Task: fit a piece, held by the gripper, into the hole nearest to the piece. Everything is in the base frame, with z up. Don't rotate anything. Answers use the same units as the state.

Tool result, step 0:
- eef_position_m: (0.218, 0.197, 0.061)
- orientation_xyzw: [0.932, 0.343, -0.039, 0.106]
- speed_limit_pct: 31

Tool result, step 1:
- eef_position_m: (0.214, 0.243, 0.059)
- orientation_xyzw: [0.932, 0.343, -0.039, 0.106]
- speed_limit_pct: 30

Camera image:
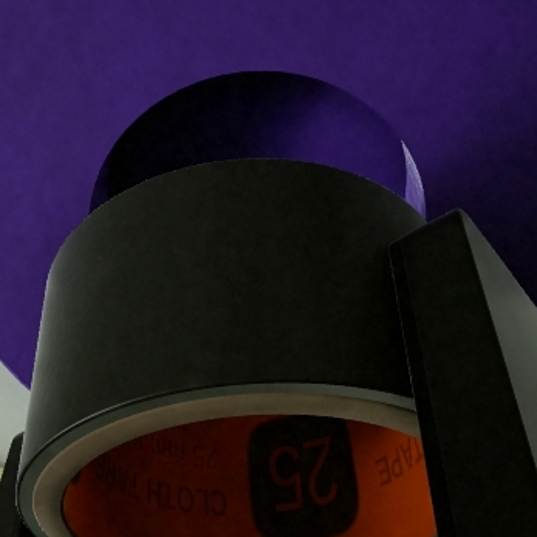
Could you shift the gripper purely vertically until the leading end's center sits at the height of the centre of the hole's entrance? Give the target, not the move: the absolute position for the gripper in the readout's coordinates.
(0.214, 0.243, 0.039)

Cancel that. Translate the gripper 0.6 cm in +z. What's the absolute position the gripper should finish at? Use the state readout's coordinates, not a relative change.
(0.214, 0.243, 0.065)

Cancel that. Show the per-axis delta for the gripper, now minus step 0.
(-0.004, 0.046, -0.002)

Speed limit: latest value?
30%
